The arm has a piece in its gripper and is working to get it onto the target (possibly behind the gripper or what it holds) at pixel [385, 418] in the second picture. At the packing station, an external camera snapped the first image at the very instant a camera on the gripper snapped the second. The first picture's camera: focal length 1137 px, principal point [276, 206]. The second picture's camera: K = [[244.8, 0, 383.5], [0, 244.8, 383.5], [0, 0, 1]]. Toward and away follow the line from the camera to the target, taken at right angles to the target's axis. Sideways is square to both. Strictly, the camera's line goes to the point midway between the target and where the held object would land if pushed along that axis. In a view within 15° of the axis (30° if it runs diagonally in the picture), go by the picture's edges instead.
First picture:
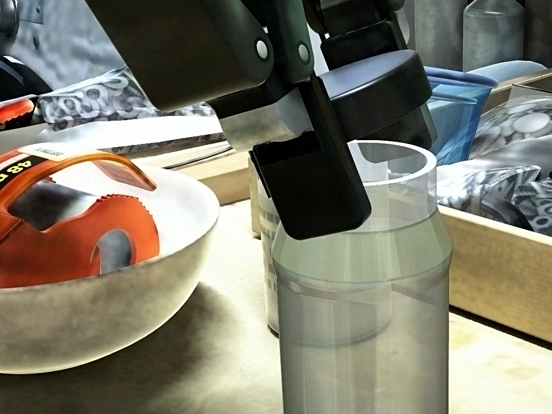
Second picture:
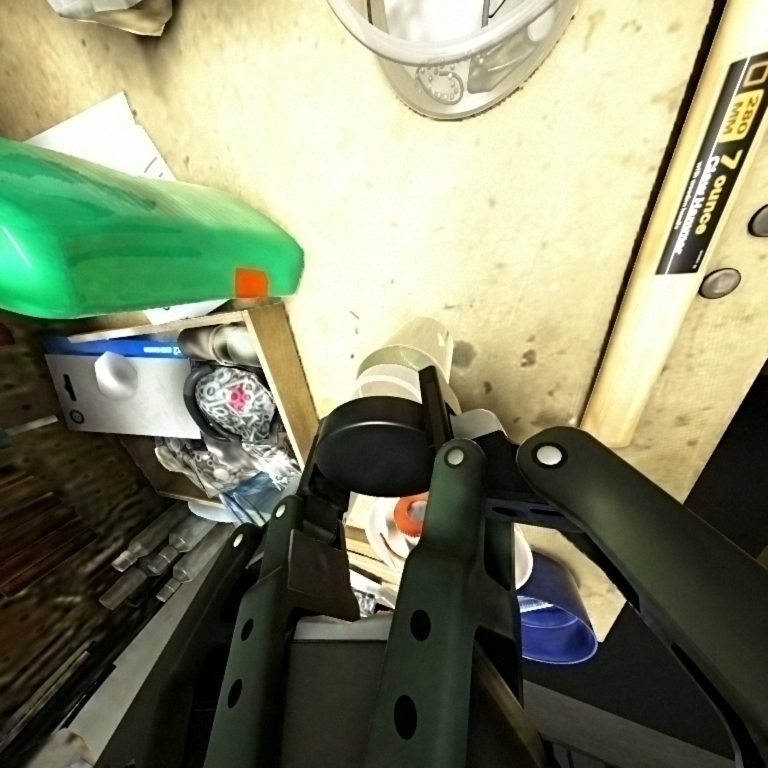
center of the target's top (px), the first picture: [358, 161]
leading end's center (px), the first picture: [341, 125]
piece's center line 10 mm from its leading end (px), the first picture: [327, 90]
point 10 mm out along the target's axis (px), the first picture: [357, 124]
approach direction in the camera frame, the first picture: [0.05, 0.94, 0.33]
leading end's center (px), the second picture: [385, 441]
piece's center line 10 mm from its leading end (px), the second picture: [383, 464]
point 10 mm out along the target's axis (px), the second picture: [378, 433]
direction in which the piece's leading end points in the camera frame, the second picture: [0.06, -0.66, 0.75]
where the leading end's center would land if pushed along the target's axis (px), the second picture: [391, 427]
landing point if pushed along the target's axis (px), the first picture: [342, 160]

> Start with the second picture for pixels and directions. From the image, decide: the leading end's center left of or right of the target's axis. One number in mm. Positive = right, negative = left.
3.7

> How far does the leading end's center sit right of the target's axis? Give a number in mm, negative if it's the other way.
3.7

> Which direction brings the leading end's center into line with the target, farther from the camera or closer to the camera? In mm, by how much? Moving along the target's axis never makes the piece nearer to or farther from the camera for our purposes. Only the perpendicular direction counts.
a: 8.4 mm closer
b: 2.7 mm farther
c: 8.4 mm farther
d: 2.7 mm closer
d

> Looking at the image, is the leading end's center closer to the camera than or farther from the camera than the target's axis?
farther

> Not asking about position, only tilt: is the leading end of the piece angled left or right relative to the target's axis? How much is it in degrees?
left, 17 degrees

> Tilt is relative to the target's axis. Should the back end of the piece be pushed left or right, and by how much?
Left, 17°

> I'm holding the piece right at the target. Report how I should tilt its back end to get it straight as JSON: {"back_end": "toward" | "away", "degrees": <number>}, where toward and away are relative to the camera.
{"back_end": "toward", "degrees": 9}

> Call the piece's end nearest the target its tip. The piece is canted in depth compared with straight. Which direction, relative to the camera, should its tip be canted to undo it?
Away from the camera
